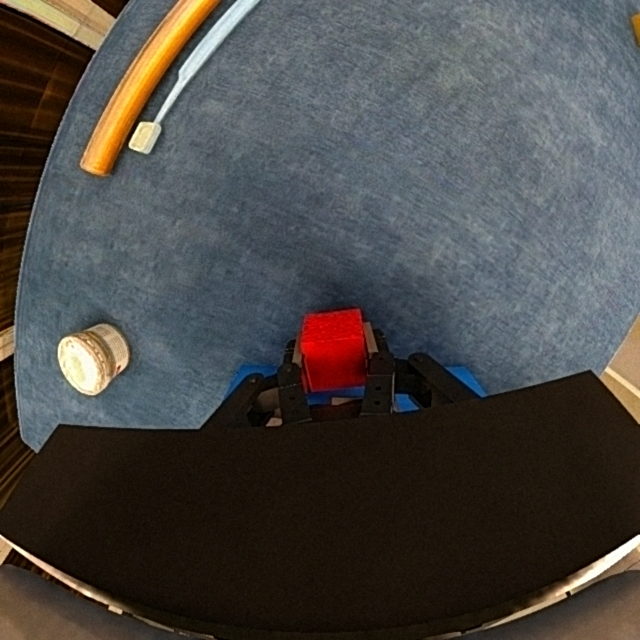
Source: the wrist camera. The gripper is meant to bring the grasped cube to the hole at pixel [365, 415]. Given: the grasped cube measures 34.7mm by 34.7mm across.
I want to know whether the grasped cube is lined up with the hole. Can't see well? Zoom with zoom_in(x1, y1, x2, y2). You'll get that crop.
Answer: zoom_in(270, 270, 470, 470)
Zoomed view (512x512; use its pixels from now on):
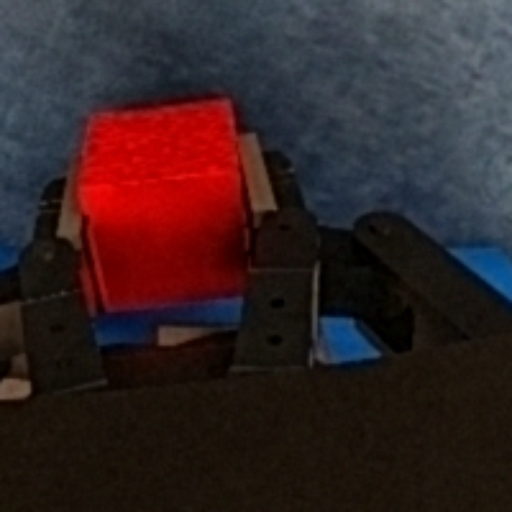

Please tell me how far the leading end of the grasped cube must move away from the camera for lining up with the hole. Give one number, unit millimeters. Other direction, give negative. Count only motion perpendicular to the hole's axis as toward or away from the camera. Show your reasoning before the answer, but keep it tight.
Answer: Leading end at (177, 261), hole at (244, 373)
Gap along the axis ≈ 16.7 mm
Pushed straight in, it lands at (175, 316)
Its miss has a component of 52.8 px away from the camera
Scale that way ≈ 2.27 px/mm
Offset = 52.8 / 2.27 = 23.3 mm
=> -23.3

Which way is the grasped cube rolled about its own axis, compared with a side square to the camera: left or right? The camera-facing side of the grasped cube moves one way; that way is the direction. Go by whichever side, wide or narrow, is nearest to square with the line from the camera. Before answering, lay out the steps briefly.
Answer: Across its leading end, its midline runs from (109, 267) to (246, 253)
Square to the camera, that would run from (109, 271) to (245, 249)
So it's rolled about 5° left
=> left

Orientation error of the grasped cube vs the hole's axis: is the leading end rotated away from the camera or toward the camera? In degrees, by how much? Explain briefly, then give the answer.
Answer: If it were straight, the grasped cube would be seen about 61° from end-on
It's seen about 53° from end-on
Its rear end leans 61 - 53 = 8° toward the camera, so its leading end points away from the camera
=> 8° away

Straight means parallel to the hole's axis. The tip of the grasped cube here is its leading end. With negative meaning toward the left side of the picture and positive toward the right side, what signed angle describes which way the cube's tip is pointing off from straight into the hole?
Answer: +8°

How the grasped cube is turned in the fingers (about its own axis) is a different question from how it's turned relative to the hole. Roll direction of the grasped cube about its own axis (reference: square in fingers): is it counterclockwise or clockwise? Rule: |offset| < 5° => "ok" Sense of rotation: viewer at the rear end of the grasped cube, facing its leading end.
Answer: ok

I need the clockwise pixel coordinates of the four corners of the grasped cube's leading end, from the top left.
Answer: (113, 229), (241, 214), (252, 297), (105, 312)
